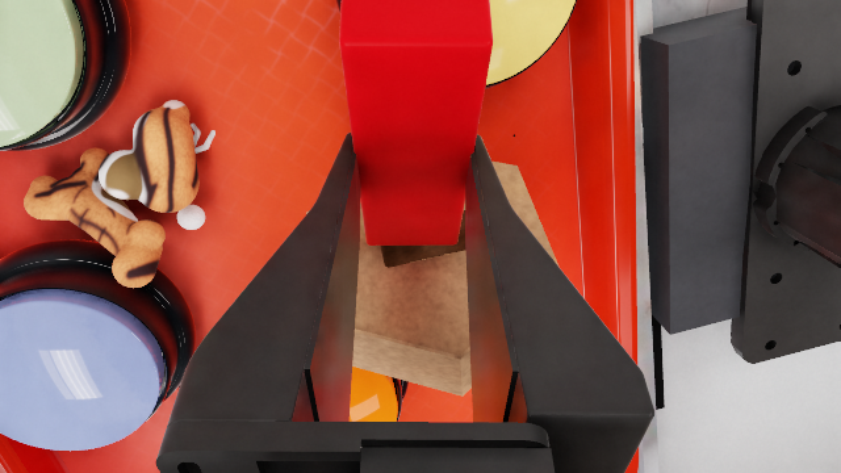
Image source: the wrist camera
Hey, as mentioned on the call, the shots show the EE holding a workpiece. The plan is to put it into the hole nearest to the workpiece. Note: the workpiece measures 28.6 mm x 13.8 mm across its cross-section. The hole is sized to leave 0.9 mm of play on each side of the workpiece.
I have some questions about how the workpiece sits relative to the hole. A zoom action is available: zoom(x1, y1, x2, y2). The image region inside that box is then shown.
zoom(250, 0, 630, 380)
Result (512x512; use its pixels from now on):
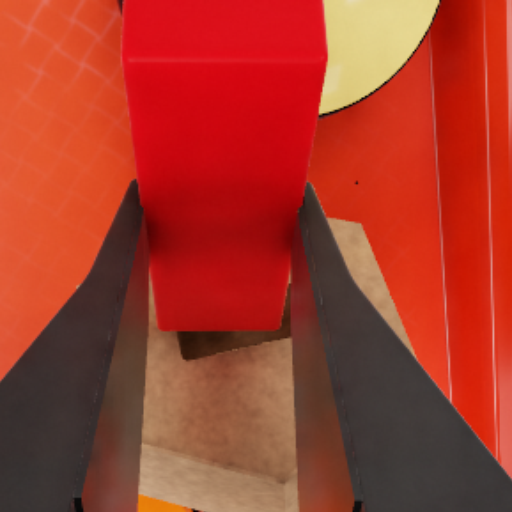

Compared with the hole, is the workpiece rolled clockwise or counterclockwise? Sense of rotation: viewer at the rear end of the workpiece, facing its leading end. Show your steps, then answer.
Across its leading end, its midline runs from (157, 306) to (279, 305)
Matched to the hole, that would run from (158, 317) to (277, 294)
So it's rolled about 12° clockwise
So: clockwise

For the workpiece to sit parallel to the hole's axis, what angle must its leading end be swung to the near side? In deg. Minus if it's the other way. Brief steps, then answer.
If it were straight, the workpiece would be seen about 35° from end-on
It's seen about 26° from end-on
Its rear end leans 35 - 26 = 9° to the near side, so its leading end points to the far side
So: 9

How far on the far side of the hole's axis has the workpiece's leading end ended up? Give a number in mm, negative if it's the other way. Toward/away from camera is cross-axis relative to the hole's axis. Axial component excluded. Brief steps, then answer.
Leading end at (218, 305), hole at (238, 320)
Gap along the axis ≈ 5.6 mm
Pushed straight in, it lands at (220, 319)
Its miss has a component of 3.9 px to the far side
Scale that way ≈ 3.44 px/mm
Offset = 3.9 / 3.44 = 1.1 mm
So: 1.1

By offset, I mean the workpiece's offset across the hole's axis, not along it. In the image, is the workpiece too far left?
Yes

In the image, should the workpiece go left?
No
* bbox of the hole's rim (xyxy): [170, 281, 308, 362]
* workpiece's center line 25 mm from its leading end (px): (219, 252)
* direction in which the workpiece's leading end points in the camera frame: [-0.02, 0.43, 0.90]
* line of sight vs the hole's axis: 34 degrees
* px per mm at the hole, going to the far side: 3.5
